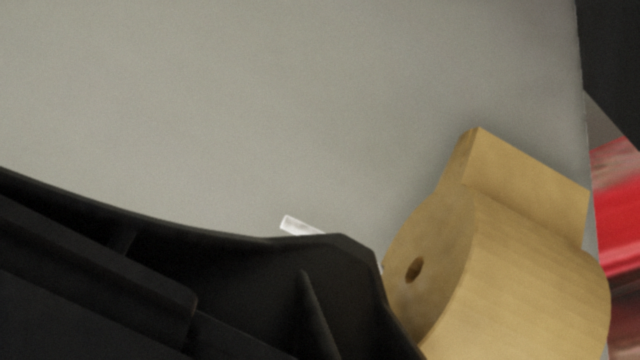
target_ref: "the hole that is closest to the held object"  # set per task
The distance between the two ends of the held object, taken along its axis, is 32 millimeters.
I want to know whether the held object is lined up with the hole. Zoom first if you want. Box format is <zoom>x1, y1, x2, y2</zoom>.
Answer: <zoom>270, 140, 470, 340</zoom>
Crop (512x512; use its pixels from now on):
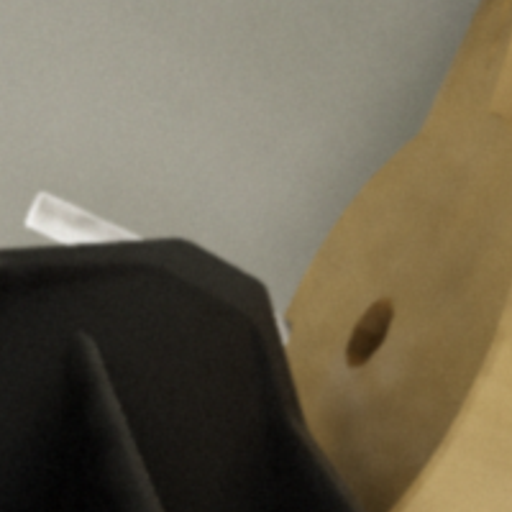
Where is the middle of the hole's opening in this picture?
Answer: x=369, y=332
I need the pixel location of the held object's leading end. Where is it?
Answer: x=282, y=337
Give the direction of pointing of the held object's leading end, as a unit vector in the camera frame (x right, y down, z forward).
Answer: [0.85, 0.47, 0.23]
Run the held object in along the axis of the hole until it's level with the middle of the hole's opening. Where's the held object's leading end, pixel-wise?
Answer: x=319, y=356
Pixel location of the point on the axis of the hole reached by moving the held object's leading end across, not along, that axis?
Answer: x=330, y=312
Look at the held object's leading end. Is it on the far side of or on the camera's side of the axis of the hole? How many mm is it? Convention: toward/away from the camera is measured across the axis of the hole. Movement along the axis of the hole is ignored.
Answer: far side, 10 mm
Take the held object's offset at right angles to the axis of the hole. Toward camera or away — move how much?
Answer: 10 mm toward the camera.
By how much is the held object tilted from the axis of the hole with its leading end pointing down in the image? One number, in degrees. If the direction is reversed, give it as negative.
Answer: 1
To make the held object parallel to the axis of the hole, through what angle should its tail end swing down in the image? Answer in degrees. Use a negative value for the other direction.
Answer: 1
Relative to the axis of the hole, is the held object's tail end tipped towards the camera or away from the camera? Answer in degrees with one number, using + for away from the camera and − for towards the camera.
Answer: -3
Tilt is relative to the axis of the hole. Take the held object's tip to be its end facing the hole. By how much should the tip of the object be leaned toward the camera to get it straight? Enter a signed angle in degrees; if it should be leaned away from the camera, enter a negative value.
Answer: 3°
